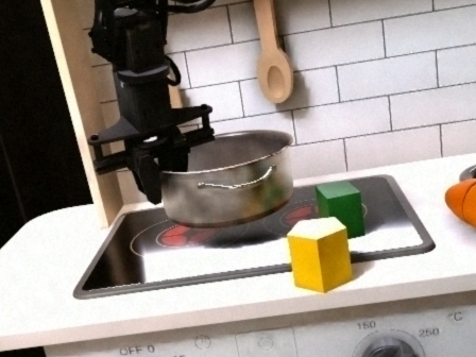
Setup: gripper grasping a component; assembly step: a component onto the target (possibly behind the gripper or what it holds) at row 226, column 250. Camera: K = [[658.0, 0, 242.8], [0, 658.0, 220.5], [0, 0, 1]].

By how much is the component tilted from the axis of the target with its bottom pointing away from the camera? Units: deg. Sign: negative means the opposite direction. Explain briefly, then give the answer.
If it were straight, the component would be seen about 72° from end-on
It's seen about 71° from end-on
Its top leans 72 - 71 = 1° toward the camera, so its bottom points away from the camera
=> 1
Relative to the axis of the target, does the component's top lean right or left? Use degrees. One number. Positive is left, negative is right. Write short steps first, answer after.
Bottom at (231, 207)
50 mm back along its center line: (220, 152)
If it were straight, that would be at (220, 151)
The difference has a component of 0.2 px left
At about 1.2 px/mm, that's 0.2 / 1.2 = 0.2 mm
Its top leans asin(0.2 / 50) = 0° that way
=> 0
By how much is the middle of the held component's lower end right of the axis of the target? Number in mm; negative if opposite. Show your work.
Bottom at (231, 207), target at (250, 226)
Gap along the axis ≈ 22.1 mm
Pushed straight on, it lands at (235, 231)
Its miss has a component of 16.2 px left
Scale that way ≈ 1.14 px/mm
Offset = 16.2 / 1.14 = 14.2 mm
=> -14.2
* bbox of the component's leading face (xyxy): [174, 188, 288, 230]
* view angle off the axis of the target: 70 degrees
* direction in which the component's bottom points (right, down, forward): [0.17, 0.92, 0.34]
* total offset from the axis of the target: 15.6 mm
